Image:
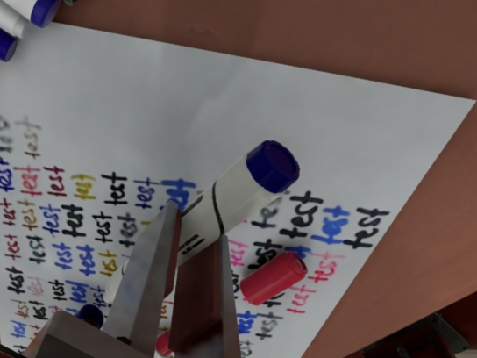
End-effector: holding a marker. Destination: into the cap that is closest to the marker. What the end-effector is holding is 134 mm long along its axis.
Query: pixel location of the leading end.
(103, 301)

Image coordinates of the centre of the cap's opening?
(92, 316)

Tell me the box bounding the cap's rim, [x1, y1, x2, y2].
[82, 305, 102, 327]

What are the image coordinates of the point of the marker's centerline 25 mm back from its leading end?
(122, 286)

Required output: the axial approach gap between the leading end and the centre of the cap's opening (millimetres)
16 mm

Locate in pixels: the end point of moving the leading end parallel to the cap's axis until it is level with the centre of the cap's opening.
(87, 314)

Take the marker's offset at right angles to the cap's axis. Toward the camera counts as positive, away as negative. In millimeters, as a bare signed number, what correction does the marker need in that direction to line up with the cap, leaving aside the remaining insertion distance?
-2

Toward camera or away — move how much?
2 mm away from the camera.

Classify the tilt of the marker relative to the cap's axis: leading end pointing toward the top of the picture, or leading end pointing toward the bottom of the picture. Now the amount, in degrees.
0°

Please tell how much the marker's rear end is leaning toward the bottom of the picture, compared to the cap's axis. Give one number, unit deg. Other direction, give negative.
0

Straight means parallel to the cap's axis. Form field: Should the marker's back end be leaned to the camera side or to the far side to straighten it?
The back end should be leaned 16° to the far side.

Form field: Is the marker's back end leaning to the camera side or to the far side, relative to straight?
The back end leans 16° to the camera side.

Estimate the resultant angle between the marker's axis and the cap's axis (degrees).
16°
